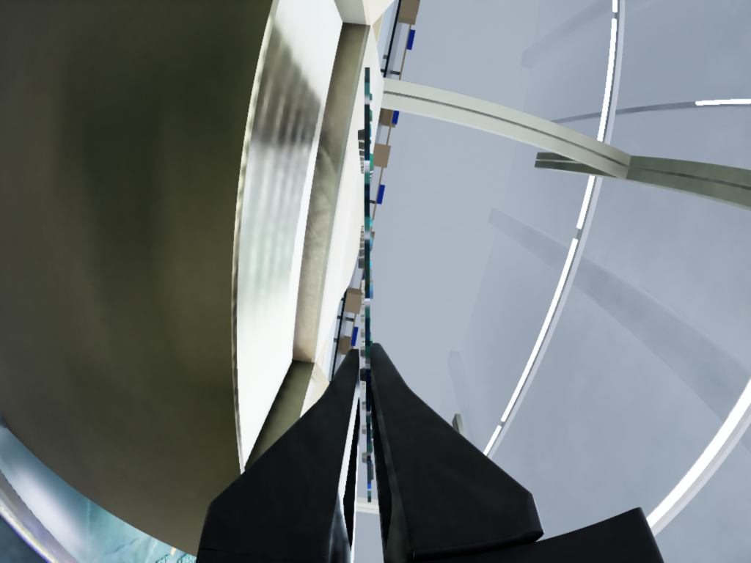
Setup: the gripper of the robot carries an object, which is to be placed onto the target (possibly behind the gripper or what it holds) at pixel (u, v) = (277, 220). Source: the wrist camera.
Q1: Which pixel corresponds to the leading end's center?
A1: (360, 276)

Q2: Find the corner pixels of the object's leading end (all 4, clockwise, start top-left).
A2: (357, 129), (361, 169), (362, 334), (362, 463)

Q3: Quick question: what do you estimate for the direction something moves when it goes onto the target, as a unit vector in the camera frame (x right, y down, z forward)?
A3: [-0.98, -0.18, -0.02]

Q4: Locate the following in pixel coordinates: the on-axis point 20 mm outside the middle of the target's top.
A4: (316, 227)

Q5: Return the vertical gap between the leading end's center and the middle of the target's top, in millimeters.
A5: 45.4 mm

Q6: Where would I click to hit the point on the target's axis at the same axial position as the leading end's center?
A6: (368, 236)

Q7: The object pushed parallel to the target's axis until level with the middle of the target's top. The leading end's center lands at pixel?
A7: (264, 258)

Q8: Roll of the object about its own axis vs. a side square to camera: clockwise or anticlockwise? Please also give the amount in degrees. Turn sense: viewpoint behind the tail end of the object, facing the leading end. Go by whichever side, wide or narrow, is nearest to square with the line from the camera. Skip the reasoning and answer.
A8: Anticlockwise, 13°

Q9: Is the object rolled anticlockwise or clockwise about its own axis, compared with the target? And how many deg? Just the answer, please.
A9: Clockwise, 7°

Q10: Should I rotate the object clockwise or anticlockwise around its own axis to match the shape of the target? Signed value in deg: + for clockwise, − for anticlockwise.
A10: -7

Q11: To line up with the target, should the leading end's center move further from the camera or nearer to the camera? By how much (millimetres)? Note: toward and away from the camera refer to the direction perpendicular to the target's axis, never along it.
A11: Further, 10.3 mm

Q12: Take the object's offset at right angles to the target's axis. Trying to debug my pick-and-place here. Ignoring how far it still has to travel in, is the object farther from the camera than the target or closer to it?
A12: Closer

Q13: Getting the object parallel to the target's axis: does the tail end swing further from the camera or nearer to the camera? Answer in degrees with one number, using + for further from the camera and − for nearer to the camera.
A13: -1

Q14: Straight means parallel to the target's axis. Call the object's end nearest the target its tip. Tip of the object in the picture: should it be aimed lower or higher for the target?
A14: higher

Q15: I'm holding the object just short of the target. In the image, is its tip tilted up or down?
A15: Down

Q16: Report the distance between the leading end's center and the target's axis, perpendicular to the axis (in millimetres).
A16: 21.6 mm
